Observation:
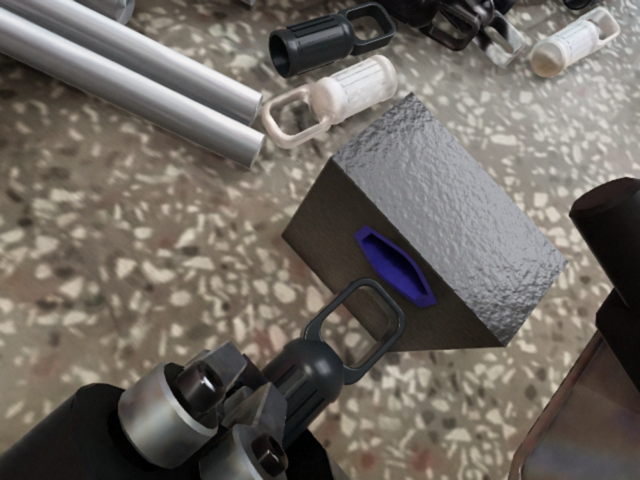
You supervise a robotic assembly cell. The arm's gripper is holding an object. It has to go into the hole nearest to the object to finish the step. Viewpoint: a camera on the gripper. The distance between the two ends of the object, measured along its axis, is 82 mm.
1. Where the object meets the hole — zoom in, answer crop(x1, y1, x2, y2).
crop(240, 170, 500, 430)
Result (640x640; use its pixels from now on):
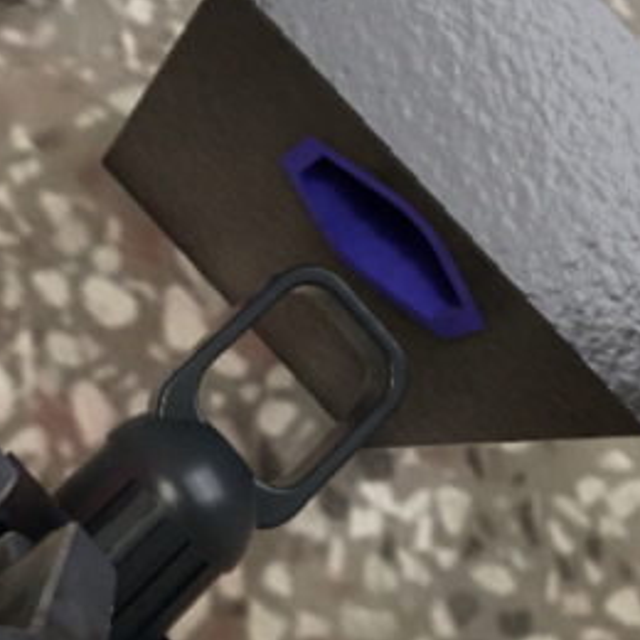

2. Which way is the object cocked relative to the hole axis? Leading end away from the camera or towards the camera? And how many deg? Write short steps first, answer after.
If it were straight, the object would be seen about 67° from end-on
It's seen about 71° from end-on
Its tail end leans 71 - 67 = 4° away from the camera, so its leading end points towards the camera
Final answer: Towards, 4°

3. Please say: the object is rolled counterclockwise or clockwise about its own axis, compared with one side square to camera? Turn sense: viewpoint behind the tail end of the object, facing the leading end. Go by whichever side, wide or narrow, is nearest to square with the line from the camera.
Clockwise

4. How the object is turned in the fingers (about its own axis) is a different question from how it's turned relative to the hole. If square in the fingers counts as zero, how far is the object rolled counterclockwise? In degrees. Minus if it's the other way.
+5

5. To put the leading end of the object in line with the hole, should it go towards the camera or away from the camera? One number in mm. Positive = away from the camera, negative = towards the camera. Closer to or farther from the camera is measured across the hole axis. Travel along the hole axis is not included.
-10.6

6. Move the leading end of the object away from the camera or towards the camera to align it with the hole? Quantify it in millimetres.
Towards, 10.6 mm

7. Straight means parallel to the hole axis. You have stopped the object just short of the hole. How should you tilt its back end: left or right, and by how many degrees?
Right, 2°

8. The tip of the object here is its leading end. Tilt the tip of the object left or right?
Left

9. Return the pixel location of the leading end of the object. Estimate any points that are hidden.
[360, 312]

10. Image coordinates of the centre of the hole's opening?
[379, 240]

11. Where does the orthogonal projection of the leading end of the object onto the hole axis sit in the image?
[352, 268]

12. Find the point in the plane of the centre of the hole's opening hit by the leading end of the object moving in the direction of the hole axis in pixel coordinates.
[385, 285]

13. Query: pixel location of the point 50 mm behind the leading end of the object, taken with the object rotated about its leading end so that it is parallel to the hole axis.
[140, 544]

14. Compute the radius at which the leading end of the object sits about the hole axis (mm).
12.0 mm
